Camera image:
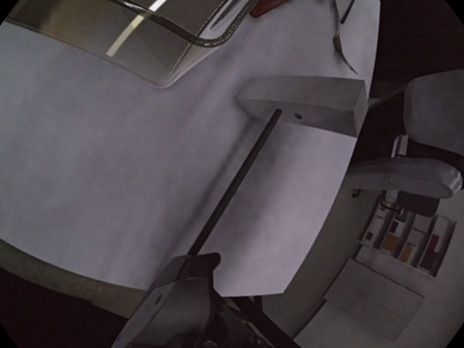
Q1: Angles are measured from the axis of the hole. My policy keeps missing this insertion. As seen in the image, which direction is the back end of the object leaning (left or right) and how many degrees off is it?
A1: Right, 3 degrees
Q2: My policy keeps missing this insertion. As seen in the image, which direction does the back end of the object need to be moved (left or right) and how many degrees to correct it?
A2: Left, 3 degrees
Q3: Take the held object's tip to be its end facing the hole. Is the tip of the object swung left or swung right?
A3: It's swung left.
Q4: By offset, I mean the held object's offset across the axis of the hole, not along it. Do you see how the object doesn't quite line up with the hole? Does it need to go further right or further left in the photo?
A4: It needs to go further right.
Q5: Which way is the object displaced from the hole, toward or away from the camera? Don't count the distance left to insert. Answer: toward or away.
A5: toward
